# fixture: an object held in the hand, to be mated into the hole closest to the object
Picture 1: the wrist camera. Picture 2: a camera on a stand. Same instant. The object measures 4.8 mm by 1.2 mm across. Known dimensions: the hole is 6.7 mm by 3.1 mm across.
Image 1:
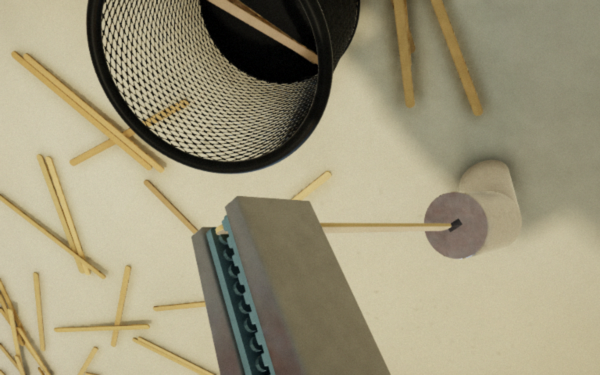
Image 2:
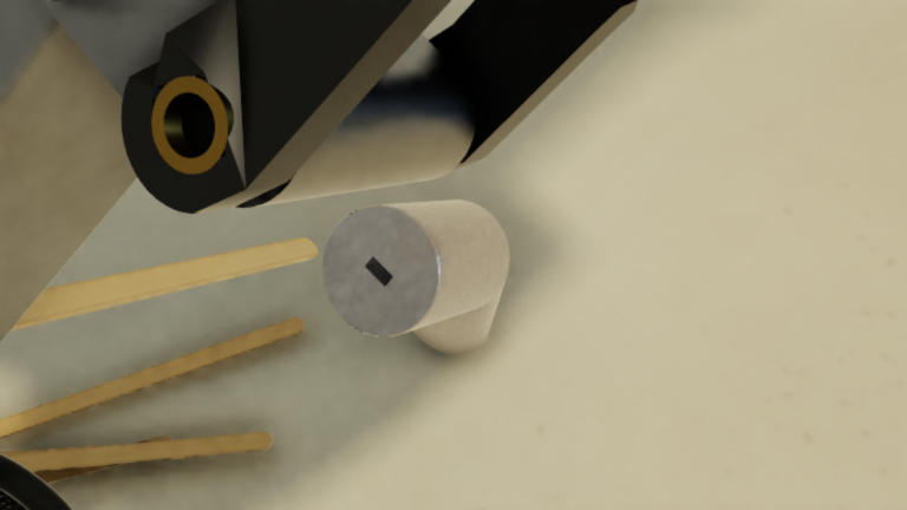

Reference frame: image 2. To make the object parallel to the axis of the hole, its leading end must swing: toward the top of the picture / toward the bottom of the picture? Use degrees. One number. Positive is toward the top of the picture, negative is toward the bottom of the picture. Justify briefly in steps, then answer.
Leading end at (313, 246)
50 mm back along its center line: (134, 285)
If it were straight, that would be at (143, 269)
The difference has a component of 14.9 px toward the bottom of the picture
At about 6.49 px/mm, that's 14.9 / 6.49 = 2.3 mm
Its rear end leans asin(2.3 / 50) = 3° that way, so its leading end points toward the top of the picture
=> -3

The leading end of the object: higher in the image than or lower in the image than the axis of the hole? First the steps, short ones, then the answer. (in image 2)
Leading end at (313, 246), hole at (378, 271)
Gap along the axis ≈ 23.1 mm
Pushed straight in, it lands at (367, 239)
Its miss has a component of 33.3 px toward the top of the picture
Scale that way ≈ 4.53 px/mm
Offset = 33.3 / 4.53 = 7.4 mm
=> Higher

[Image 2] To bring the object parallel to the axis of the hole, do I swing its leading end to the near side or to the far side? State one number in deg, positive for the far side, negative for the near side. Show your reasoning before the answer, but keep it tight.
If it were straight, the object would be seen about 31° from end-on
It's seen about 34° from end-on
Its rear end leans 34 - 31 = 3° to the far side, so its leading end points to the near side
=> +3

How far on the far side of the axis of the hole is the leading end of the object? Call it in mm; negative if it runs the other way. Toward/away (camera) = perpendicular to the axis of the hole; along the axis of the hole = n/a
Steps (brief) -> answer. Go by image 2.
Image 2: leading end at (313, 246), hole at (378, 271)
Image 1: leading end at (447, 227), hole at (454, 225)
Let g be the gap along the axis, d the offset away from image 2's camera, and s the offset downward in image 2
s ≈ -7.3 mm
In image 2 it looks 11.9 mm out along the axis: 0.47 g + 0.88 d + 0.03 s = 11.9
In image 1 it looks 2.5 mm out along the axis: 0.4 g - 0.22 d + 0.89 s = 2.5
Solving: g = 23.2 mm, d = 1.4 mm
=> +1.4

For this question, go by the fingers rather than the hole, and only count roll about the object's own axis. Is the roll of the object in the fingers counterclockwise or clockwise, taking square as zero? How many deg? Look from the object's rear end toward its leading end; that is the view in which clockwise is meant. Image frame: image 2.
Clockwise, 4°

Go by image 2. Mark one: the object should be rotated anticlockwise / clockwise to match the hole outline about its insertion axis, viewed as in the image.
anticlockwise

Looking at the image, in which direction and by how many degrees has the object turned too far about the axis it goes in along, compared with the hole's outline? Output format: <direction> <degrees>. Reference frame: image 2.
clockwise 8
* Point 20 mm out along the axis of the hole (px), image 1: (433, 228)
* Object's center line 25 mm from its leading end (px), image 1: (414, 227)
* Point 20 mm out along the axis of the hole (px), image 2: (333, 280)
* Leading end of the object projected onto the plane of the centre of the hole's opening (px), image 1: (471, 224)
